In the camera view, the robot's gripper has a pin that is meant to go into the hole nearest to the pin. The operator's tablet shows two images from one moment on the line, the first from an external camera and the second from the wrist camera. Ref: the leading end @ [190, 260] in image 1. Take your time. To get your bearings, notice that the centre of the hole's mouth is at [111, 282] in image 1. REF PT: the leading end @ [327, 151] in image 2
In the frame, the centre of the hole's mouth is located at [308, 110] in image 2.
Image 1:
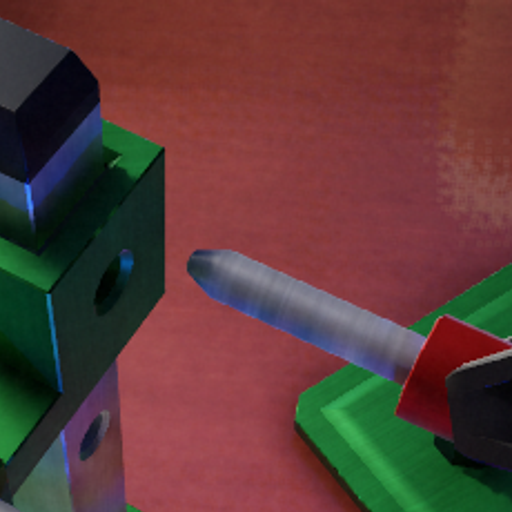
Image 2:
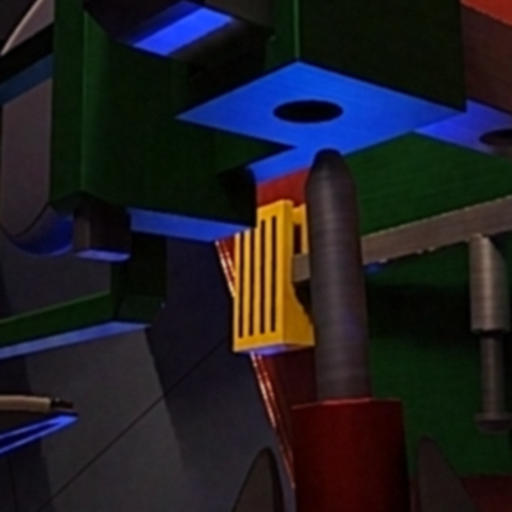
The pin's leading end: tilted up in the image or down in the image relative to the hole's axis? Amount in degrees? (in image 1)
down, 2°
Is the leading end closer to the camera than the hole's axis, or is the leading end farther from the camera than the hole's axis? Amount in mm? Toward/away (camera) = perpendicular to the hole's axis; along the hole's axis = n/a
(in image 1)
farther, 1.1 mm
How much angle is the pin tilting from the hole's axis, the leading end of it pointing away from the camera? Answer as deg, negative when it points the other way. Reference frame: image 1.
-2
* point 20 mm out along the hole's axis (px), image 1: [260, 357]
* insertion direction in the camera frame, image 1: [-0.86, -0.45, 0.24]
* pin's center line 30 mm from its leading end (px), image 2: [346, 414]
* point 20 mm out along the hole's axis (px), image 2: [313, 271]
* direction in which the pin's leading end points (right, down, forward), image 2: [-0.07, -0.97, 0.24]
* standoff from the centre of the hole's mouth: 7.1 mm
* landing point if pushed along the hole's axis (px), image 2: [325, 92]
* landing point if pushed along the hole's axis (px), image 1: [138, 234]
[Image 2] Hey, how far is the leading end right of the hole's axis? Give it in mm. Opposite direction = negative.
2.2
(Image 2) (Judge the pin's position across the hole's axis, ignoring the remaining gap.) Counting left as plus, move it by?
2.2 mm
